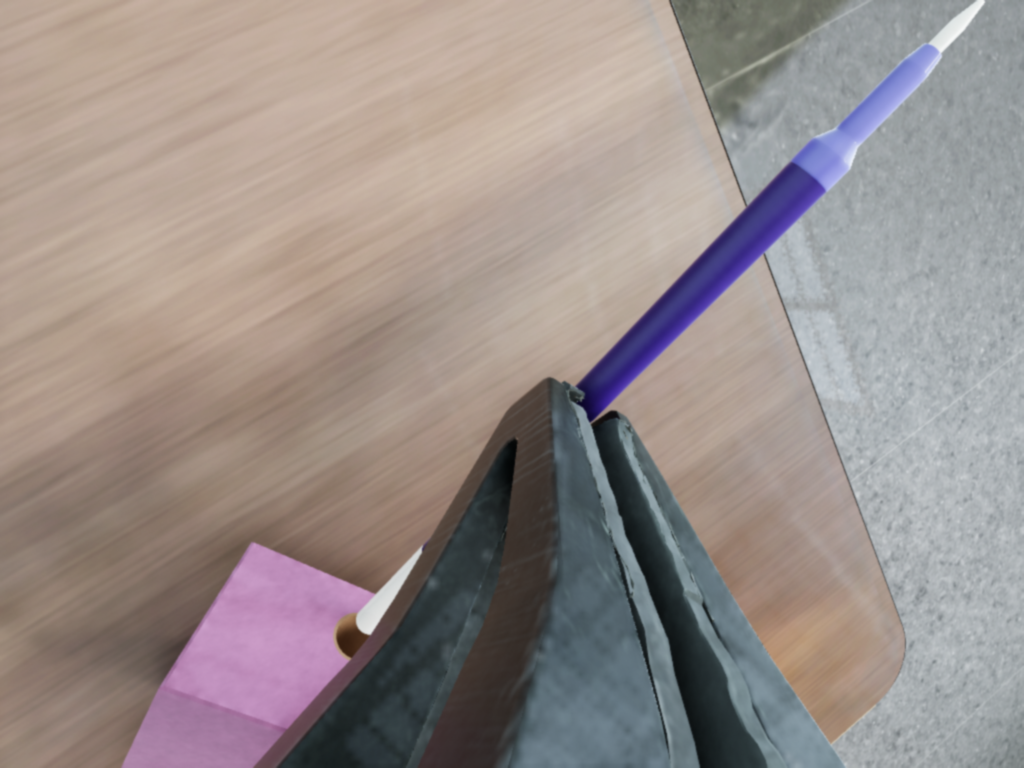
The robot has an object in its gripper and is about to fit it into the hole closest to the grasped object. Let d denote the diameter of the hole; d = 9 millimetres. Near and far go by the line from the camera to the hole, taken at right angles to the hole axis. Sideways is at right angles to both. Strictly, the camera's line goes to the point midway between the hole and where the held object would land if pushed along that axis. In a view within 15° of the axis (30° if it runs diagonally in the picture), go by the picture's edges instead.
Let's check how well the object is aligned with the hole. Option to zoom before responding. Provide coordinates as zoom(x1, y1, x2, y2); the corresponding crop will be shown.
zoom(290, 540, 420, 670)
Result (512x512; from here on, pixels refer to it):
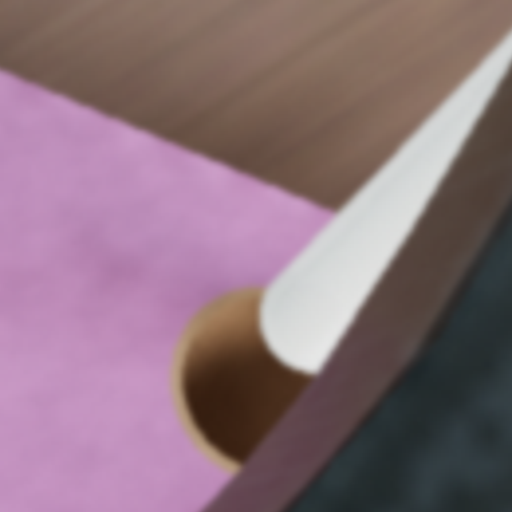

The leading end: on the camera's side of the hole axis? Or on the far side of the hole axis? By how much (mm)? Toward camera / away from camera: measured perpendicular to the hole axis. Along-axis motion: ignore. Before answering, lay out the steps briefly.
Leading end at (308, 319), hole at (270, 381)
Gap along the axis ≈ 1.0 mm
Pushed straight in, it lands at (301, 329)
Its miss has a component of 60.0 px away from the camera
Scale that way ≈ 18.03 px/mm
Offset = 60.0 / 18.03 = 3.3 mm
=> far side, 3.3 mm

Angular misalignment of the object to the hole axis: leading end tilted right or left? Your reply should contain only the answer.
left
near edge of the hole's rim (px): (217, 451)
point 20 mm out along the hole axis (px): (439, 157)
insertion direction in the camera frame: [-0.52, 0.73, 0.44]
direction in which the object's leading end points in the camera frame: [-0.59, 0.67, 0.45]
